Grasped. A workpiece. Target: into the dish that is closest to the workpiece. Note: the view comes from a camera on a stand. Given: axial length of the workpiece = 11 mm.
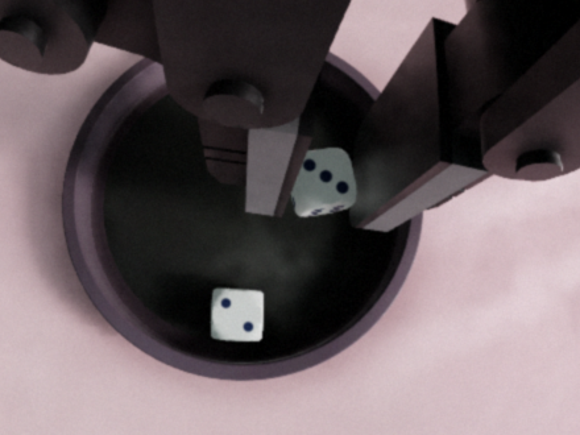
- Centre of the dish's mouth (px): (243, 181)
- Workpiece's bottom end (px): (316, 189)
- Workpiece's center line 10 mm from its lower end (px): (325, 177)
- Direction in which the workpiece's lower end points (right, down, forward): [-0.19, 0.18, 0.97]
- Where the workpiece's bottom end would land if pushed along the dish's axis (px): (311, 197)
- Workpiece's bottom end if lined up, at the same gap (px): (243, 172)
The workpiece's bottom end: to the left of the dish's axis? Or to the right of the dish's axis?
Right
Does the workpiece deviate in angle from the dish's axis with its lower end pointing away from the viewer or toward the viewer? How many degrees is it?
5° away
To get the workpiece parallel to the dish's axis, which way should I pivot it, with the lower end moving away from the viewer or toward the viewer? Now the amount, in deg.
5° toward
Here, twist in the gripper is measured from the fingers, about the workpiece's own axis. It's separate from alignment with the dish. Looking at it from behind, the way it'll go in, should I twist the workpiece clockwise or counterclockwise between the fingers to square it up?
clockwise
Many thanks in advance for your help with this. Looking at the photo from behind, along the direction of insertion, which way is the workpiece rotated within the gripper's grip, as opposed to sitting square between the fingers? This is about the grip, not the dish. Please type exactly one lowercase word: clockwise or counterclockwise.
counterclockwise
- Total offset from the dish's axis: 15.1 mm
